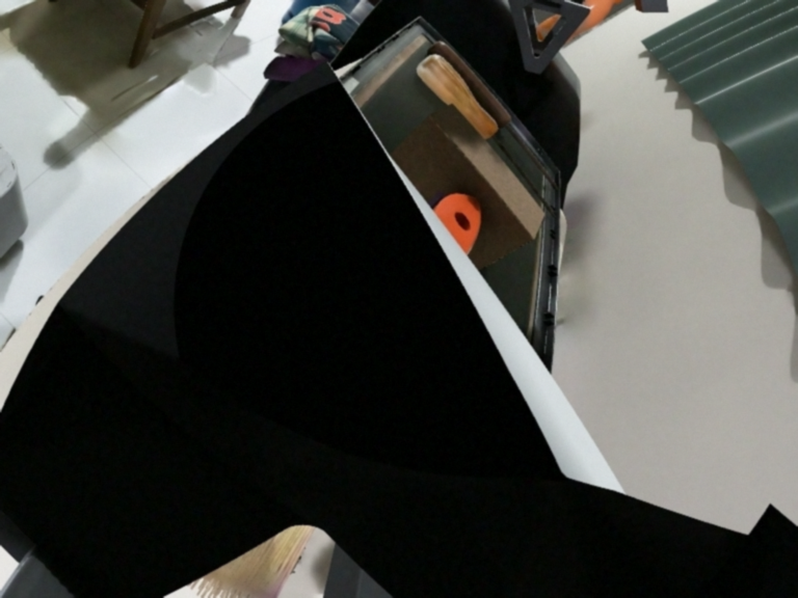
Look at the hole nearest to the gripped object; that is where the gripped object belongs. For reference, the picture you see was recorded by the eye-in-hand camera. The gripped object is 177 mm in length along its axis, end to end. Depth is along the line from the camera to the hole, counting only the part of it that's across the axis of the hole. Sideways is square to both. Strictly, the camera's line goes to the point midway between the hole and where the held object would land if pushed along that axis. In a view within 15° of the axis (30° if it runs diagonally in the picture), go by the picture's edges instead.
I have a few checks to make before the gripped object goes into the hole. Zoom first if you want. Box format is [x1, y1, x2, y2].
[390, 110, 520, 240]
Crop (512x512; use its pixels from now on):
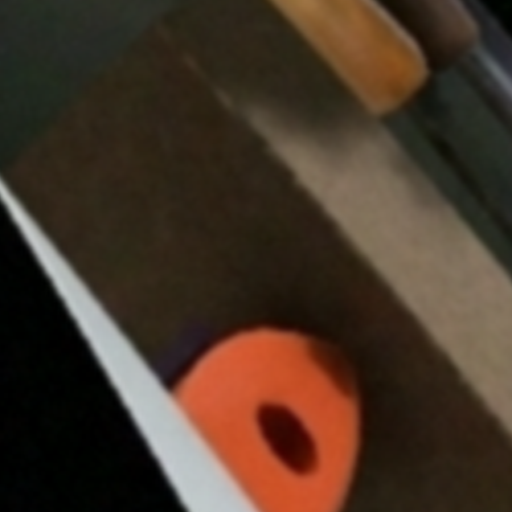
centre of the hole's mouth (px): (240, 435)
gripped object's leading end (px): (327, 371)
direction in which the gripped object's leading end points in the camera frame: [0.49, -0.58, 0.65]

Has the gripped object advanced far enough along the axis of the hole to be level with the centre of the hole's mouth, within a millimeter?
yes
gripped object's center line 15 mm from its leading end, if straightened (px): (283, 425)
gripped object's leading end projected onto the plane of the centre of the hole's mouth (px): (327, 371)

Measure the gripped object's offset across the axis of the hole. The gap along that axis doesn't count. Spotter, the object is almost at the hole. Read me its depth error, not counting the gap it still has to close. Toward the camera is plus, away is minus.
+15.3 mm

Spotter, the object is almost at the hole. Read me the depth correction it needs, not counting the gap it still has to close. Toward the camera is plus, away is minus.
-15.3 mm
